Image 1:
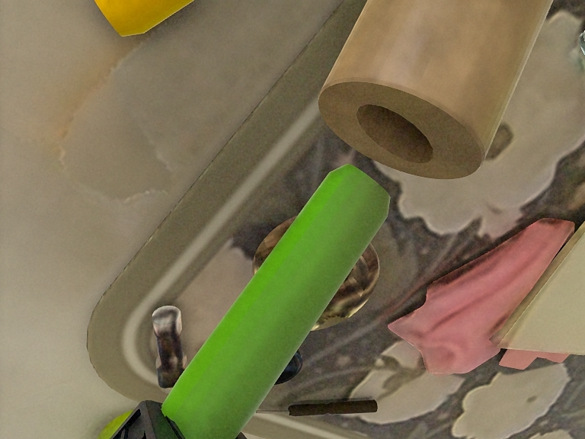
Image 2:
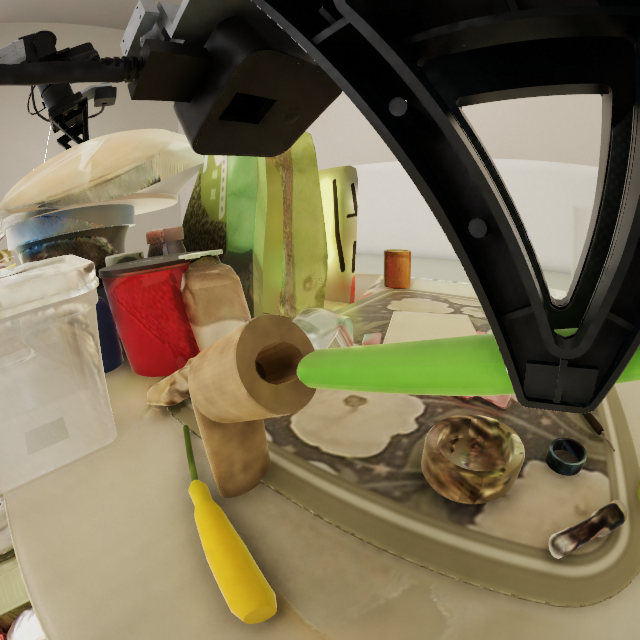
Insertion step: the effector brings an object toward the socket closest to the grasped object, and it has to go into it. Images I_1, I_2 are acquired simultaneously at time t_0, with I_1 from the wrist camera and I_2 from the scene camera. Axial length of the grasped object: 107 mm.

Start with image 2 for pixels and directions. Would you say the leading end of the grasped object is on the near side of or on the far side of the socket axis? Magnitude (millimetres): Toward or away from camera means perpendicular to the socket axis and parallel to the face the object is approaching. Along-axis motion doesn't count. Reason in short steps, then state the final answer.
Image 2: leading end at (311,368), socket at (281,362)
Image 1: leading end at (368,181), socket at (395,136)
Let g be the gap along the axis, d the offset away from image 2's camera, and s the offset downward in image 2
s ≈ 4.4 mm
In image 2 it looks 7.5 mm out along the axis: 0.63 g + 0.78 d - 0.03 s = 7.5
In image 1 it looks 9.3 mm out along the axis: 0.91 g + 0.3 d + 0.28 s = 9.3
Solving: g = 7.7 mm, d = 3.6 mm
So: 3.6 mm to the far side
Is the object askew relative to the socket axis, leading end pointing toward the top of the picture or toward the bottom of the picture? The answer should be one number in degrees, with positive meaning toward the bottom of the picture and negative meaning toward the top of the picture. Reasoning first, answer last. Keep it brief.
Leading end at (311,368)
30 mm back along its center line: (408,367)
If it were straight, that would be at (401,337)
The difference has a component of 30.1 px toward the bottom of the picture
At about 4.46 px/mm, that's 30.1 / 4.46 = 6.7 mm
Its tail end leans asin(6.7 / 30) = 13° that way, so its leading end points toward the top of the picture
So: -13
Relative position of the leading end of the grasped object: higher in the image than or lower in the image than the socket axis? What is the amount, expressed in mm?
4.4 mm lower
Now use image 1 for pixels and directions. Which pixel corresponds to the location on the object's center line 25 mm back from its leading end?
(291,291)
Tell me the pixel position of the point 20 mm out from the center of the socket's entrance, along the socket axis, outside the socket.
(347,236)
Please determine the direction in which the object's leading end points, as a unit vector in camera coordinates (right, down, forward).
[0.57, -0.82, 0.00]
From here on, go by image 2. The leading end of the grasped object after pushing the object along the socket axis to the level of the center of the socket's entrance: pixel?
(294,373)
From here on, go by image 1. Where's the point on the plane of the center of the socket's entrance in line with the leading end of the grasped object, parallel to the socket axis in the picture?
(385,145)
